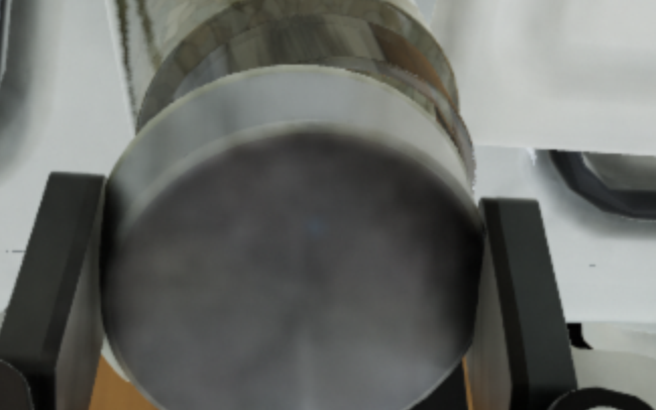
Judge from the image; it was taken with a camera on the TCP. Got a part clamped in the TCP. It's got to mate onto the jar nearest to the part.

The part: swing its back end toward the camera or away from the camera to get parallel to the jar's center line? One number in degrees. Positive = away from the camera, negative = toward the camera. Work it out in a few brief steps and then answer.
Leading end at (285, 231)
10 mm back along its center line: (295, 278)
If it were straight, that would be at (302, 280)
The difference has a component of 3.5 px toward the camera
At about 6.92 px/mm, that's 3.5 / 6.92 = 0.5 mm
Its back end leans asin(0.5 / 10) = 3° that way, so its leading end points away from the camera
Answer: 3

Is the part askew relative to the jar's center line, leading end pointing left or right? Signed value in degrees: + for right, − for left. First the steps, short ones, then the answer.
Leading end at (285, 231)
10 mm back along its center line: (295, 278)
If it were straight, that would be at (302, 280)
The difference has a component of 5.4 px left
At about 8.74 px/mm, that's 5.4 / 8.74 = 0.6 mm
Its back end leans asin(0.6 / 10) = 3° that way, so its leading end points right
Answer: 3

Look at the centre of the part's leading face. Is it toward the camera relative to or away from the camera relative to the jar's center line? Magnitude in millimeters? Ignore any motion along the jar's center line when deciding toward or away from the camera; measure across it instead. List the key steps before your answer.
Leading end at (285, 231), jar at (324, 197)
Gap along the axis ≈ 2.9 mm
Pushed straight on, it lands at (281, 217)
Its miss has a component of 4.6 px away from the camera
Scale that way ≈ 6.7 px/mm
Offset = 4.6 / 6.7 = 0.7 mm
Answer: 0.7 mm away

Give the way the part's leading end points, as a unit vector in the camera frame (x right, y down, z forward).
[-0.12, -0.47, 0.88]

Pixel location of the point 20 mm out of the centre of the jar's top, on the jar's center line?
(361, 296)

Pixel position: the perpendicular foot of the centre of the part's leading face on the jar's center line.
(329, 210)
